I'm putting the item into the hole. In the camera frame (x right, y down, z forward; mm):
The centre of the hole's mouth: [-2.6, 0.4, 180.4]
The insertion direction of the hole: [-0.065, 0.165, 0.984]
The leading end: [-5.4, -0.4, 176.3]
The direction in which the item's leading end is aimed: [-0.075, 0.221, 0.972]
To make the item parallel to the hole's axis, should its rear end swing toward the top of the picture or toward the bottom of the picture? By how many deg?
Down, 3.3°
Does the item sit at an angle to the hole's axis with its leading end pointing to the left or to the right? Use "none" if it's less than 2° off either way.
none
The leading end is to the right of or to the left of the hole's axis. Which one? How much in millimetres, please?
Left, 3 mm
